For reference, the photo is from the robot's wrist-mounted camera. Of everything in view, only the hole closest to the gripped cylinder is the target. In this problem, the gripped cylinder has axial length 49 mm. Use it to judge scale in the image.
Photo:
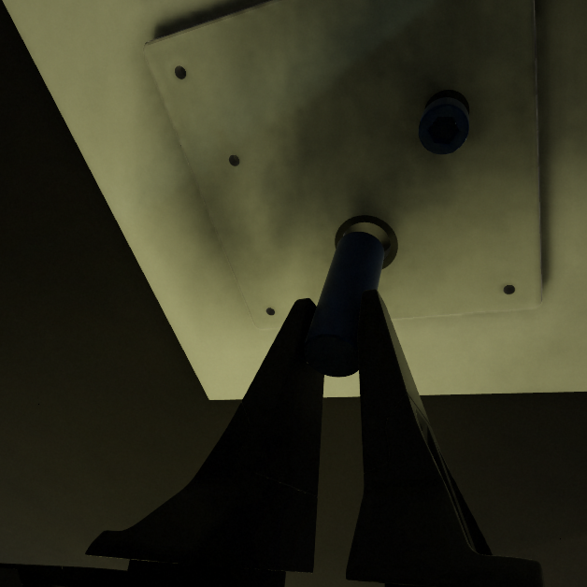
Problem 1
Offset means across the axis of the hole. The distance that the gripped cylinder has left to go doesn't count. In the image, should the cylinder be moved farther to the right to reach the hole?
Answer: Yes
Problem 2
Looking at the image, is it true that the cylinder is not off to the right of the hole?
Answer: Yes
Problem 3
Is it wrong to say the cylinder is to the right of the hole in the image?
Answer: Yes
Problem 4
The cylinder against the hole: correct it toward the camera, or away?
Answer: away
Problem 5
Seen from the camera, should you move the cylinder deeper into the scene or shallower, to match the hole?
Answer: Deeper
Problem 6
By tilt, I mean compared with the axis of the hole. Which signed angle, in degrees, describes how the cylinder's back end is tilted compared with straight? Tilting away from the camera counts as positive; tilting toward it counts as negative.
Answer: +5°
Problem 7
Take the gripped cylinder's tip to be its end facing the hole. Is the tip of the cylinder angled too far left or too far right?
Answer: Too far left
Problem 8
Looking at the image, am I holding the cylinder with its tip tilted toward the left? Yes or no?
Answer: Yes
